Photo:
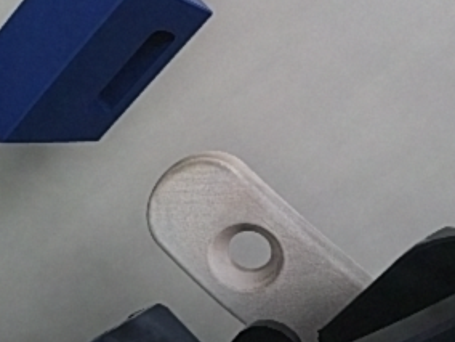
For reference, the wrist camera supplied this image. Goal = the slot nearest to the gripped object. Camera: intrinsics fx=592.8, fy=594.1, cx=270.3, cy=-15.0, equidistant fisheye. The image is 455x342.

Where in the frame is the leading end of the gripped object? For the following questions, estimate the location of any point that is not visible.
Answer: [166, 170]

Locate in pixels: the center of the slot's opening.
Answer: [130, 74]

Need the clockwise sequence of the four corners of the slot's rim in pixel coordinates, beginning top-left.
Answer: [156, 27], [178, 35], [107, 115], [81, 114]

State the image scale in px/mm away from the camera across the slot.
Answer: 1.8

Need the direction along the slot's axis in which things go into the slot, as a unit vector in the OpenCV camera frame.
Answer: [-0.69, -0.64, 0.34]

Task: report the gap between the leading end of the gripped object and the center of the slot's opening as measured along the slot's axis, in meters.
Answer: 0.0209

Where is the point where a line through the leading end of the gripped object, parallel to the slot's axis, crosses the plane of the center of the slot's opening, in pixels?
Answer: [104, 97]

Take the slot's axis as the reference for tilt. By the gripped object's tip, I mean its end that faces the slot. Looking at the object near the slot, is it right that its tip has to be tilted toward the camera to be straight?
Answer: No

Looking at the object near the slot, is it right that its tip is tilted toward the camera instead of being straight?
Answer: Yes

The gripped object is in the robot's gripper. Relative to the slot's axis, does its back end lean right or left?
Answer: Right

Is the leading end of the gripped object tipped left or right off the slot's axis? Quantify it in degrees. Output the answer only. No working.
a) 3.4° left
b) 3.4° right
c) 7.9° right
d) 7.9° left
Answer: a

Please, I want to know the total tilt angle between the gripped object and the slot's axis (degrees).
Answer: 9.9
